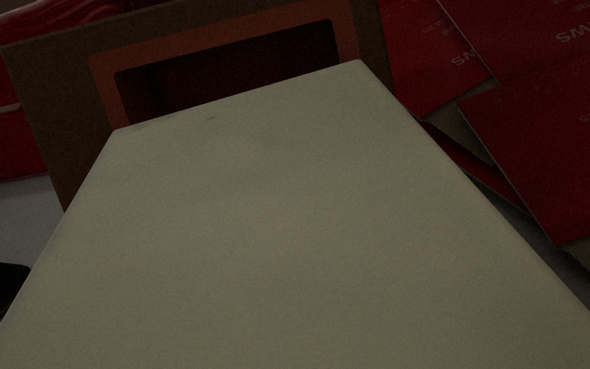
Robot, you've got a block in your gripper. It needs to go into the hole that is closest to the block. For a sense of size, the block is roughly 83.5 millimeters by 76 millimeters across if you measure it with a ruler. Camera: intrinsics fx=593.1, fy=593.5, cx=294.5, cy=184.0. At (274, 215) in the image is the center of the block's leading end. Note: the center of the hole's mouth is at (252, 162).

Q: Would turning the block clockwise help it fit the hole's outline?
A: Yes.
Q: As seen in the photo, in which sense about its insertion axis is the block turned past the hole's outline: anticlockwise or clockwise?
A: anticlockwise
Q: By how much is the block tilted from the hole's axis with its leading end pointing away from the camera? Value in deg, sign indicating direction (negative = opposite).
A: -2.7
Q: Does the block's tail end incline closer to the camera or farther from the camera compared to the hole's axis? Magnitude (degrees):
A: Farther, 2.7°
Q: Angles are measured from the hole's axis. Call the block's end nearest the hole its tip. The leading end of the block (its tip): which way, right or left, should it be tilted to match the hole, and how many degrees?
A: Right, 7.9°
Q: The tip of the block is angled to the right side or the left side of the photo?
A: It is angled to the left side.
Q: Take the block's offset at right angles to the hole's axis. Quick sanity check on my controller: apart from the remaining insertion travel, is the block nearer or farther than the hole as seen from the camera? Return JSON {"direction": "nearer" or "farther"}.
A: {"direction": "farther"}
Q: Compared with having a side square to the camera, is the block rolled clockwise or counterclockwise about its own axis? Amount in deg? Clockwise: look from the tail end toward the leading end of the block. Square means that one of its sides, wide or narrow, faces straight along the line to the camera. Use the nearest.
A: Counterclockwise, 9.3°
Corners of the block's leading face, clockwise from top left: (111, 129), (360, 56), (412, 287), (203, 346)
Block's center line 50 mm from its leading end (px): (287, 307)
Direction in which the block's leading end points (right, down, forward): [-0.09, -0.40, 0.91]
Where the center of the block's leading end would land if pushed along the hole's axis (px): (279, 186)
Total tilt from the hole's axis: 8.4°
